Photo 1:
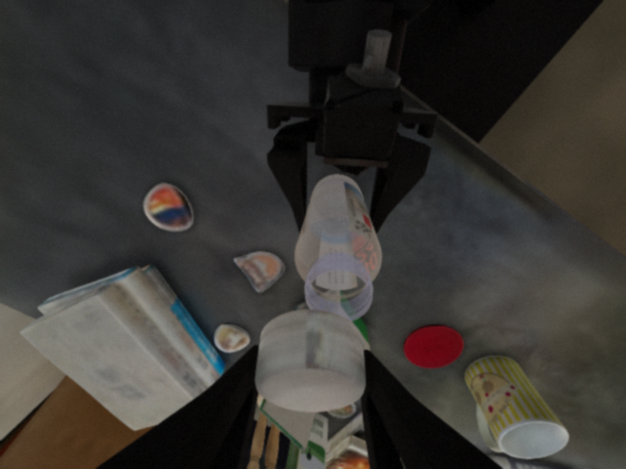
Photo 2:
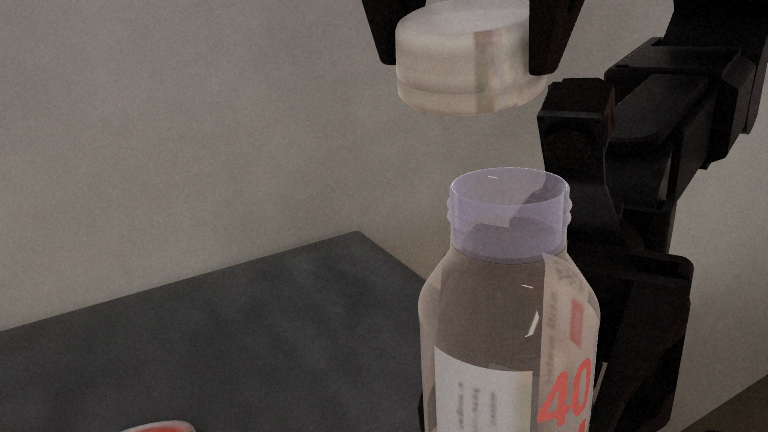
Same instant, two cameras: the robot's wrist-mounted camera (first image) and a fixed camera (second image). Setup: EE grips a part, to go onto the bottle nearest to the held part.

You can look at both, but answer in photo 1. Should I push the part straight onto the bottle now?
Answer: Not yet. Swing the part's rear end 3 degrees to the left and 12 degrees nearer to the camera, pivoting on its leading end. Move the part 12 mm to the right. Then slide it straight on.
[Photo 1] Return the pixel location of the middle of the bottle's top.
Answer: [338, 297]
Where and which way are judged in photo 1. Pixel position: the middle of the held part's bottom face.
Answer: [311, 339]
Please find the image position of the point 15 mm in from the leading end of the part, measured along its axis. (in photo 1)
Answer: [310, 376]
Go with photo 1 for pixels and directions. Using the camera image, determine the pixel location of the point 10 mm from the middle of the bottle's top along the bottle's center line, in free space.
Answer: [338, 310]
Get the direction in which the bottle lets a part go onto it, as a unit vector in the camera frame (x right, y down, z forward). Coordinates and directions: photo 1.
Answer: [0.08, -0.40, 0.91]
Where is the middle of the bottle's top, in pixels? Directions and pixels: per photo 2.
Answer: [508, 184]
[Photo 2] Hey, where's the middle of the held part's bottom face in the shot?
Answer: [470, 87]
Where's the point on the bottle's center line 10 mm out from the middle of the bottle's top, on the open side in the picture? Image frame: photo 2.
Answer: [508, 152]
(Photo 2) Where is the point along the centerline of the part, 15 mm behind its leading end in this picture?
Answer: [468, 34]
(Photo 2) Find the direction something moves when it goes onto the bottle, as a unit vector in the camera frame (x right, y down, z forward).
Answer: [0.07, 0.92, 0.38]
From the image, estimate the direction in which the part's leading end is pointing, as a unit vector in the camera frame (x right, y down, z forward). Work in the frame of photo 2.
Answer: [0.13, 0.82, 0.56]
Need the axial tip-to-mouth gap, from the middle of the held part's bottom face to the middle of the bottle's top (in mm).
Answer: 29
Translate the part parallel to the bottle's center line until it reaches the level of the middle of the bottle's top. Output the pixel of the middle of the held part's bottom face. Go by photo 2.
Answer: [471, 180]
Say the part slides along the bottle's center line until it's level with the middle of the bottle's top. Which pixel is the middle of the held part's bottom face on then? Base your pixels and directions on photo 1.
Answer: [316, 296]
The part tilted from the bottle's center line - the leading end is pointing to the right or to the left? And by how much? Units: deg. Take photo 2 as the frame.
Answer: 1 degree right
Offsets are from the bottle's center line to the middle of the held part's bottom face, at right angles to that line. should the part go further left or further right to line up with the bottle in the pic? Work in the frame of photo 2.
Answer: further right
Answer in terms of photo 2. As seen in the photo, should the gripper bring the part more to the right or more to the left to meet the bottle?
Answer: It should bring it more to the right.
